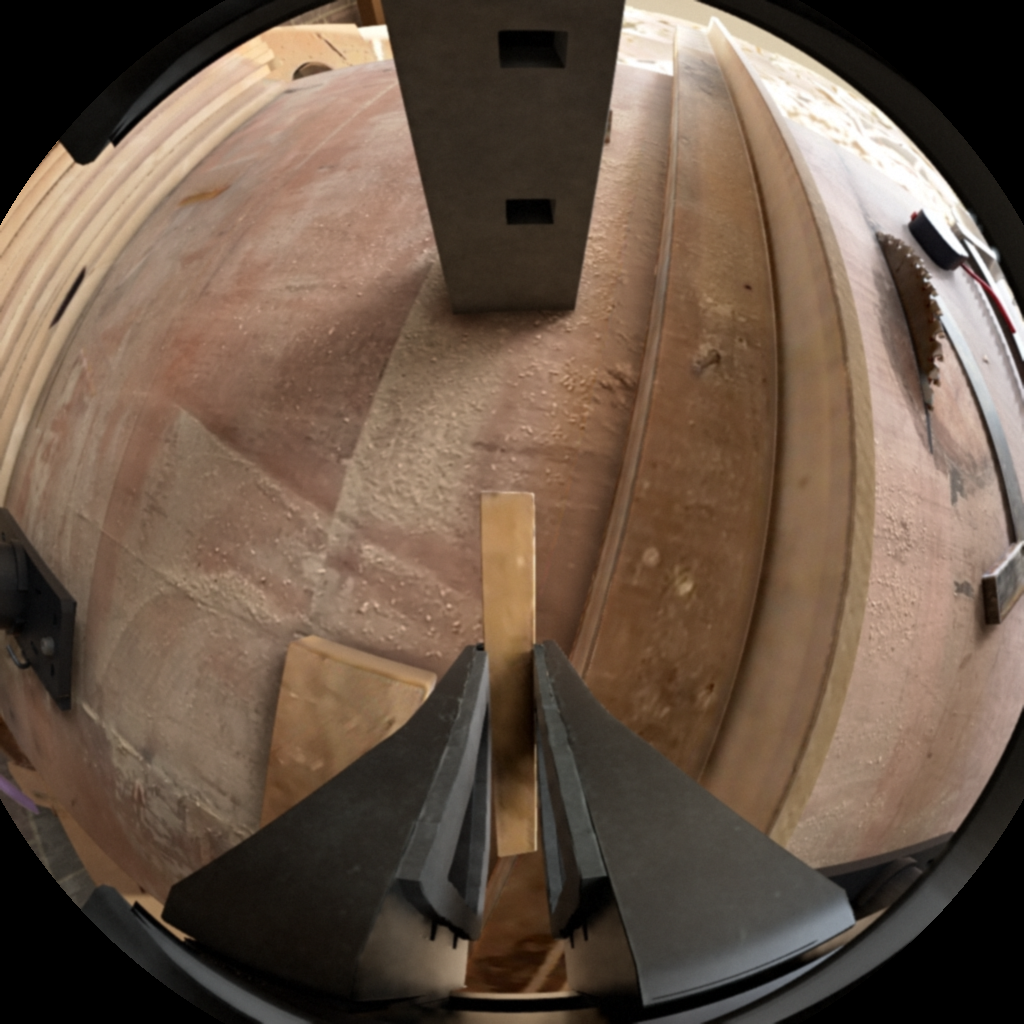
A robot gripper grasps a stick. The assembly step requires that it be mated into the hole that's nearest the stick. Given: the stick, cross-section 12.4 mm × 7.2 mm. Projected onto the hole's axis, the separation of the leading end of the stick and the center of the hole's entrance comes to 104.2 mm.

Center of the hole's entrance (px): (530, 211)
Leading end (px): (506, 492)
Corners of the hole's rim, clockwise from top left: (505, 199), (556, 198), (554, 224), (506, 225)
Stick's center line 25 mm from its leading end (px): (509, 599)
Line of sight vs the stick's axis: 83 degrees
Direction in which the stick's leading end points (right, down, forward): [-0.02, -1.00, 0.08]
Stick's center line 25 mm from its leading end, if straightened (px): (510, 600)
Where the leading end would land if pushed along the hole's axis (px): (497, 206)
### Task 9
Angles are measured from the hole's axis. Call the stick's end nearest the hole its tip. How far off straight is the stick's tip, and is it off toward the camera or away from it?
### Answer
6°, toward the camera
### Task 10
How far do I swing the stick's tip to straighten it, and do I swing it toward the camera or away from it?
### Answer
6°, away from the camera
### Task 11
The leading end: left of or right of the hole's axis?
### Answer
Left
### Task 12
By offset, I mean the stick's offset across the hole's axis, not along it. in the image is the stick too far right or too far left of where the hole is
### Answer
too far left
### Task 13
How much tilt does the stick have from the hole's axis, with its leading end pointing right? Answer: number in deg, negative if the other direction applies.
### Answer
+1
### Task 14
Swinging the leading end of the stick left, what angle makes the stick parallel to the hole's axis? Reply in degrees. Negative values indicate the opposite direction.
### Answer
+1
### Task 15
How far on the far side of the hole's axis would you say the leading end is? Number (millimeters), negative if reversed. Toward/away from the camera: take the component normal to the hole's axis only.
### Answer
-3
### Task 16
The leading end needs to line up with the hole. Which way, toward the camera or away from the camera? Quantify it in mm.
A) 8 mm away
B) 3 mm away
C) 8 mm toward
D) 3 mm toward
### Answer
B
